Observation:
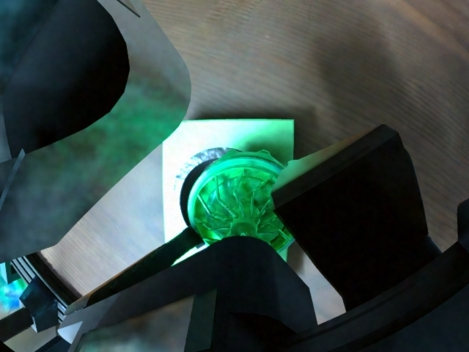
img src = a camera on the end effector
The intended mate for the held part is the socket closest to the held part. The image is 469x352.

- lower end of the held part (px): (248, 194)
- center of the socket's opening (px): (221, 205)
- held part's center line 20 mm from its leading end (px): (245, 214)
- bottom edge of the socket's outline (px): (222, 248)
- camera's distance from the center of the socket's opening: 13.5 cm
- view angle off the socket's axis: 21 degrees
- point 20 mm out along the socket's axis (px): (209, 213)
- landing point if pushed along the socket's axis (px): (250, 192)
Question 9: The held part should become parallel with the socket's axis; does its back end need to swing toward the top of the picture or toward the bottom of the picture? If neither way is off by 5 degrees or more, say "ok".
up
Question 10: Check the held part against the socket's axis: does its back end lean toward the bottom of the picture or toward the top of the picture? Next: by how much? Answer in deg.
15 degrees down
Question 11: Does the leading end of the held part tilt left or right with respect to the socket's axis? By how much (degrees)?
7 degrees left
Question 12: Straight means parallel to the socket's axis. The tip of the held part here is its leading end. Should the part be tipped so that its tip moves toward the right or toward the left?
Its tip should move toward the right.
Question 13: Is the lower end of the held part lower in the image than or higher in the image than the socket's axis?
higher
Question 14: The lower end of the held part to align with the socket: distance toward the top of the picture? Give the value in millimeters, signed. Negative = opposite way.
-7.9
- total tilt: 16 degrees
